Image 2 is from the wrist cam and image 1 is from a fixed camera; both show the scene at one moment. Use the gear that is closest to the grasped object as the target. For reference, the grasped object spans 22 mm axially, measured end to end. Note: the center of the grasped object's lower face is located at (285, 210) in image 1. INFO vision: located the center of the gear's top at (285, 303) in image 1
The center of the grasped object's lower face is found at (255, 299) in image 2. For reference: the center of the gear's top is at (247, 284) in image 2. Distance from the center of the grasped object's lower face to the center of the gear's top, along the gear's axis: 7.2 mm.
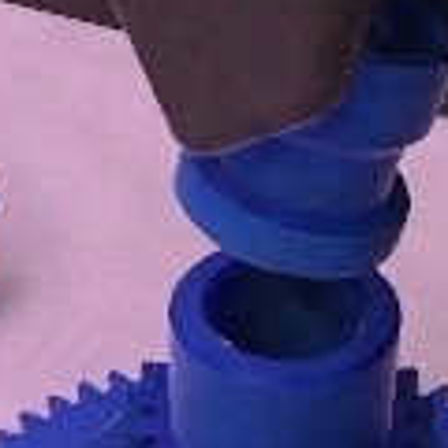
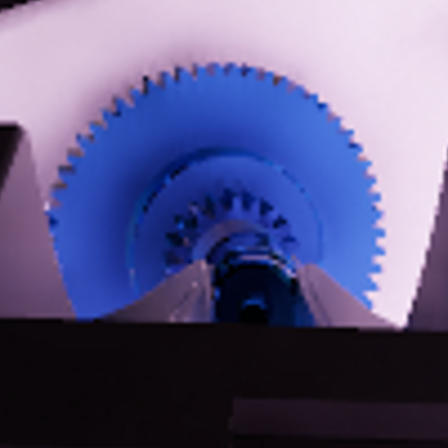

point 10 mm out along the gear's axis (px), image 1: (291, 177)
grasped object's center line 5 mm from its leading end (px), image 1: (307, 144)
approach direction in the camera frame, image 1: [-0.04, 0.76, 0.65]
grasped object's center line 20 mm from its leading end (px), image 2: (253, 316)
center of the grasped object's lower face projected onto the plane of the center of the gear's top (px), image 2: (246, 287)
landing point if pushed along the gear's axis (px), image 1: (281, 299)
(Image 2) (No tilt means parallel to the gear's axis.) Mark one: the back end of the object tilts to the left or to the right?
left
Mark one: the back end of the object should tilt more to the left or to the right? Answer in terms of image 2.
right
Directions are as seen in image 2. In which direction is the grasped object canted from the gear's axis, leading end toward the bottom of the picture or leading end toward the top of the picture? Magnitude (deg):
down, 8°
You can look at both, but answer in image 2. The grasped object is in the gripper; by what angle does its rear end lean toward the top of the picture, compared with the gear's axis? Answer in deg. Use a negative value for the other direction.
8
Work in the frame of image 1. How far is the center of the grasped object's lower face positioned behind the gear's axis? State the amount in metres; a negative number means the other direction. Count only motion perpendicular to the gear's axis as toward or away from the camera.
0.0004
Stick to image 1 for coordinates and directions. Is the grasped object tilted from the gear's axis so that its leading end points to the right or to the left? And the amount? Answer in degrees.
left, 13°
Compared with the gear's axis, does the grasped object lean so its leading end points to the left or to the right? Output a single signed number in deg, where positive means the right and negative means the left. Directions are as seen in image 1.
-13
